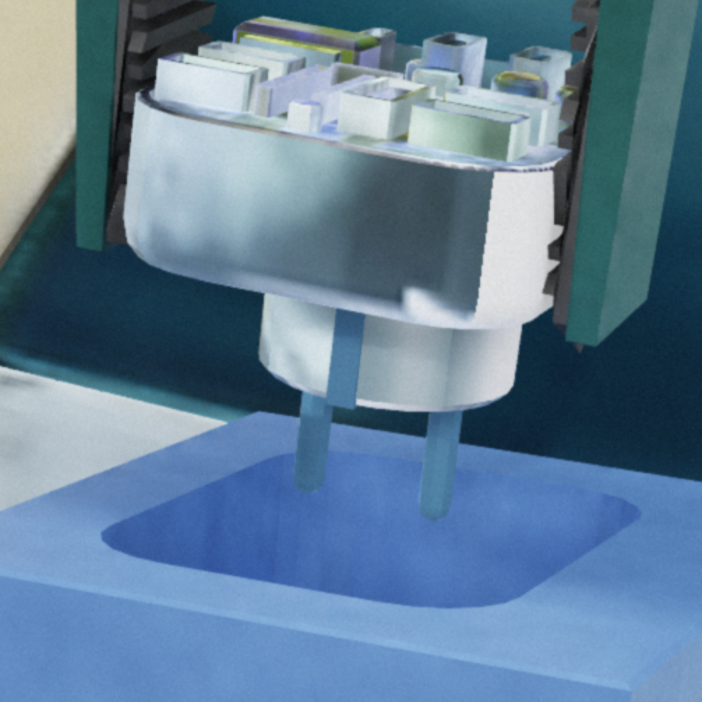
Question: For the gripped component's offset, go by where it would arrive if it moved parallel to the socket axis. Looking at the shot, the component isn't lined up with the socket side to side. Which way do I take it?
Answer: Right
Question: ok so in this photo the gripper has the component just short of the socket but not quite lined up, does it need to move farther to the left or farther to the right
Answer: farther to the right
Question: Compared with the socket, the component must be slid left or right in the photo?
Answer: Right
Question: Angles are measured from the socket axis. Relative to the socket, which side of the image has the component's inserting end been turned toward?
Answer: Left
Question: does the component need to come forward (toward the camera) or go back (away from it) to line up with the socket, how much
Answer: forward, 6.2 mm
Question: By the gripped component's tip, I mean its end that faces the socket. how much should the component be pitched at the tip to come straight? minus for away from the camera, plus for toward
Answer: +5°
